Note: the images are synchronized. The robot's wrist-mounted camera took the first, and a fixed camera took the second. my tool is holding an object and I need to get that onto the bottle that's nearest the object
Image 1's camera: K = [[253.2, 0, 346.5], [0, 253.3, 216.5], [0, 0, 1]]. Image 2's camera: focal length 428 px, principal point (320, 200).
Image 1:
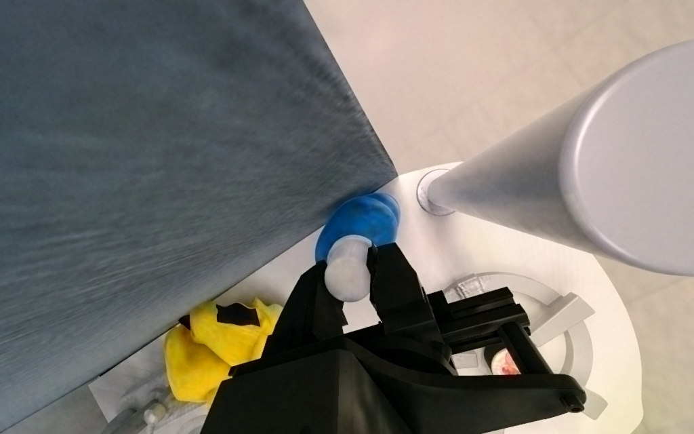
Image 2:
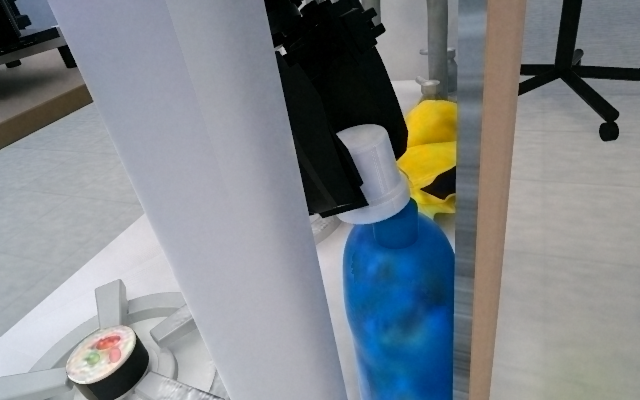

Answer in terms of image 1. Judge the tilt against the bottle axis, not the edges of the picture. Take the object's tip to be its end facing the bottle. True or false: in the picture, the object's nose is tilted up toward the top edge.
True
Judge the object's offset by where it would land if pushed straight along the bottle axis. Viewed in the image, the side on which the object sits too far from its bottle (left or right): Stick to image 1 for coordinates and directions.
Right
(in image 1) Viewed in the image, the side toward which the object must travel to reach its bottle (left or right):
Left
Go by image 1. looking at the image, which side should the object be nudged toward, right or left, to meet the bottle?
left
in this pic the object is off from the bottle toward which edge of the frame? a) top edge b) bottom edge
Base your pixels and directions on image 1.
b
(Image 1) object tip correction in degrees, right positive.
5
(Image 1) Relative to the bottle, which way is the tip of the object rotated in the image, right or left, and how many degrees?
Left, 5 degrees
